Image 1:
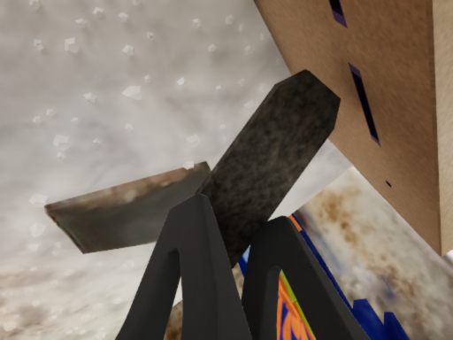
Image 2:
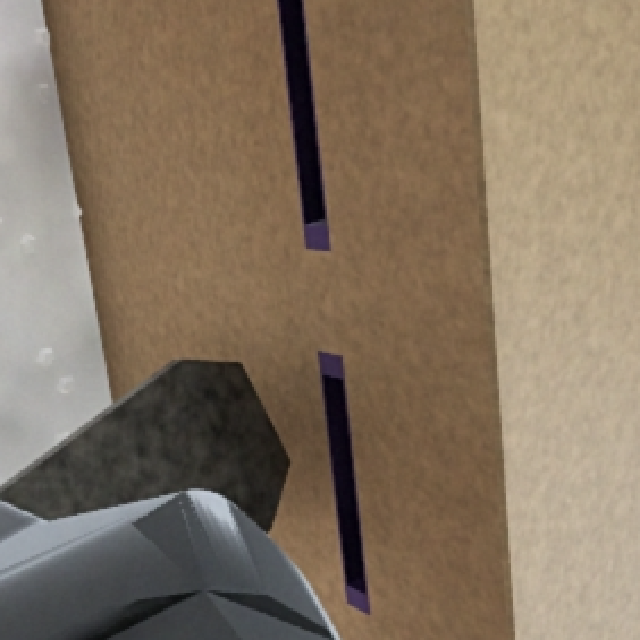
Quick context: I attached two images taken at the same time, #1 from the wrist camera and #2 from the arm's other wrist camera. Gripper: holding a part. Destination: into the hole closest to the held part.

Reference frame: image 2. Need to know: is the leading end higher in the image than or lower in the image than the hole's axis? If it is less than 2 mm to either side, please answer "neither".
Higher
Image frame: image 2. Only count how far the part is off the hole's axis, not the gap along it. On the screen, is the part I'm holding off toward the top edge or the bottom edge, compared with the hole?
top
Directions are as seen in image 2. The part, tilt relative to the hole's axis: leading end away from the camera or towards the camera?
Away
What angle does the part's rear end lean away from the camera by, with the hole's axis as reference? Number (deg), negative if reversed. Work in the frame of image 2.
-2.5
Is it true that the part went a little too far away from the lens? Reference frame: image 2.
Yes
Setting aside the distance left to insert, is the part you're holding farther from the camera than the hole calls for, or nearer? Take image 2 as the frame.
Farther
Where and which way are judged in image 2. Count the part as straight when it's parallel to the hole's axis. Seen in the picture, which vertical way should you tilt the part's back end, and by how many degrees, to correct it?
Up, 17.9°
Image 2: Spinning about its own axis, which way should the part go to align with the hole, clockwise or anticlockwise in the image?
It should go clockwise.
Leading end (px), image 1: (323, 84)
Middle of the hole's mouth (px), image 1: (366, 109)
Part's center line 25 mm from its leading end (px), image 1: (272, 155)
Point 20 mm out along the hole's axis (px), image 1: (309, 151)
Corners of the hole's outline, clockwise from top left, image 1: (351, 70), (360, 78), (378, 141), (370, 134)
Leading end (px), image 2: (261, 412)
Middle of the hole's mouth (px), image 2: (344, 486)
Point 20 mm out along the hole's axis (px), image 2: (221, 536)
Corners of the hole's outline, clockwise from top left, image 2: (322, 374), (342, 379), (366, 594), (346, 584)
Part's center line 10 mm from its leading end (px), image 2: (213, 454)
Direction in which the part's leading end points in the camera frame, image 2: [0.72, -0.54, 0.44]
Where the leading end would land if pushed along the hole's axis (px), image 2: (295, 400)
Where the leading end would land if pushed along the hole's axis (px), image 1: (340, 71)
